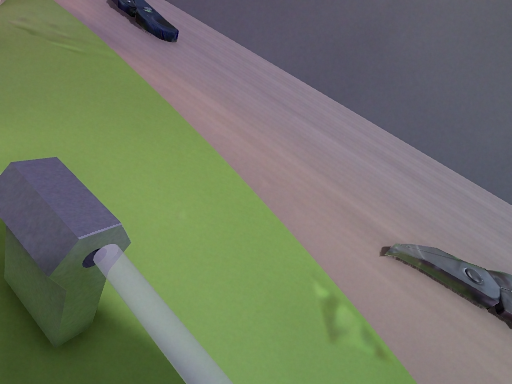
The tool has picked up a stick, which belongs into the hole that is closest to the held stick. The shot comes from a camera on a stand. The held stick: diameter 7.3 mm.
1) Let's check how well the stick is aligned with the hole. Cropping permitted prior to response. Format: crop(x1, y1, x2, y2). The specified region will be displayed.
crop(30, 160, 200, 330)
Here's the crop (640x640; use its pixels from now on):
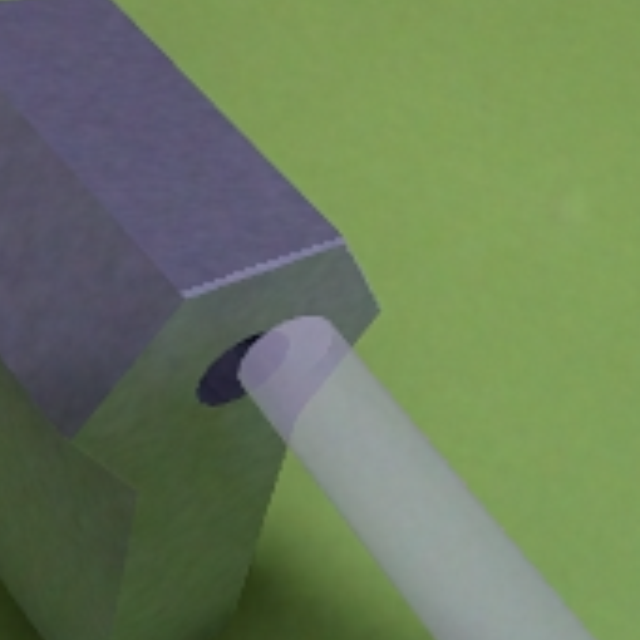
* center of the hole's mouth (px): (244, 368)
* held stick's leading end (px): (287, 353)
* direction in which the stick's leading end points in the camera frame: [-0.72, -0.56, 0.42]
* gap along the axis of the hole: 6 mm
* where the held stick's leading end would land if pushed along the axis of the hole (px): (243, 305)
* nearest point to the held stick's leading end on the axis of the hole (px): (285, 414)
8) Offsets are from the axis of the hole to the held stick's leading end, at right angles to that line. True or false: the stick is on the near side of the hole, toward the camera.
True
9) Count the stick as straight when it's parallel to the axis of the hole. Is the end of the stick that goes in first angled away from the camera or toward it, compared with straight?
away
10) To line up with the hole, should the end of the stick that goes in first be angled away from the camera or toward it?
toward
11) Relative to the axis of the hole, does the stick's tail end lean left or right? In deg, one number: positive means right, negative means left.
-3
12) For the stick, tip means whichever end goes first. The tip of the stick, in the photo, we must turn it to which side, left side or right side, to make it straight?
left
